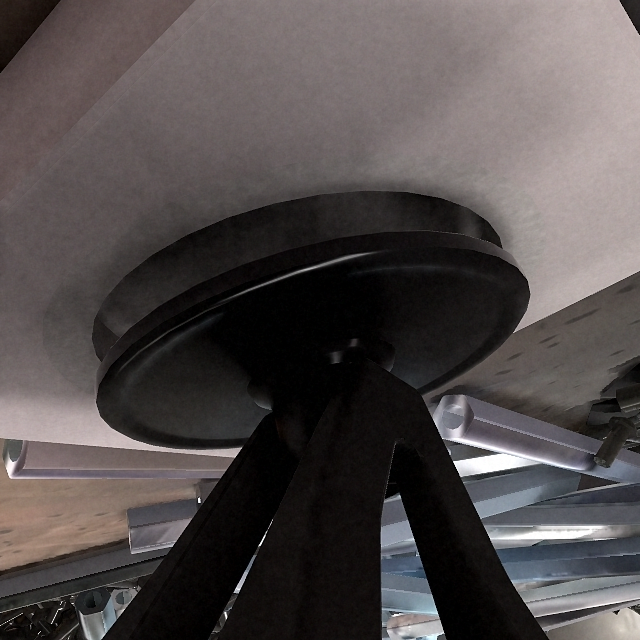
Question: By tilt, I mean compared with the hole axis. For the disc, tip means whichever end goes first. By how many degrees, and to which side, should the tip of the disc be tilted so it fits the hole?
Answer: 2° to the right
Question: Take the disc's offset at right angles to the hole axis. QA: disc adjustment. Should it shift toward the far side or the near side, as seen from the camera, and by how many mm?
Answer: Far side, 4.0 mm
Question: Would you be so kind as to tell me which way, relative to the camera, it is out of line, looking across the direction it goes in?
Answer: Toward the camera
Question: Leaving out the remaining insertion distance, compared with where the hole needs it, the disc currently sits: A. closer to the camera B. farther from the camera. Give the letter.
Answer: A
